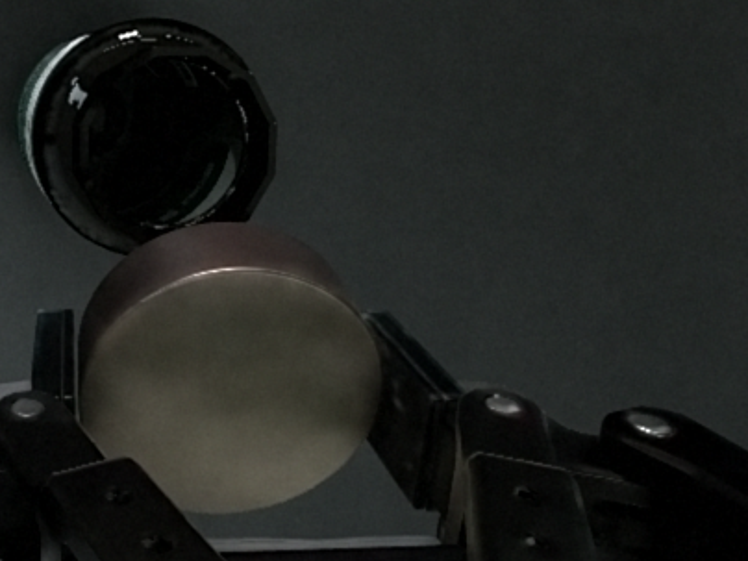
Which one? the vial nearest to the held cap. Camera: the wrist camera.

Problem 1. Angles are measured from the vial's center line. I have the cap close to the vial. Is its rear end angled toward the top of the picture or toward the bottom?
Bottom
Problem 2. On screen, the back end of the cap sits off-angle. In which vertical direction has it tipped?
Down
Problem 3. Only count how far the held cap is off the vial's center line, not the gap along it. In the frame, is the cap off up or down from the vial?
down
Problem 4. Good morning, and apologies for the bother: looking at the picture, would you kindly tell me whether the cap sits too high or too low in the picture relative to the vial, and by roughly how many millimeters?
Too low, by 35.1 mm
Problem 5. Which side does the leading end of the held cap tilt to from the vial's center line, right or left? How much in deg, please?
right, 7°
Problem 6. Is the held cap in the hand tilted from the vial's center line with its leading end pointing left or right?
right
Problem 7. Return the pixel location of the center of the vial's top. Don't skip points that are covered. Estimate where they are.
(180, 150)
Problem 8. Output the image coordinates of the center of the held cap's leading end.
(215, 344)
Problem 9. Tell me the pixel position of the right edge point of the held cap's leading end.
(350, 347)
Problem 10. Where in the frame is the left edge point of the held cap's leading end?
(77, 341)
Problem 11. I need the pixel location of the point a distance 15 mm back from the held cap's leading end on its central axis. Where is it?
(228, 392)
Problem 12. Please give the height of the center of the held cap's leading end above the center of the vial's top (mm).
36.0 mm
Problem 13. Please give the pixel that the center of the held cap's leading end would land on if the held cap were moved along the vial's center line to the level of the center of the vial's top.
(170, 296)
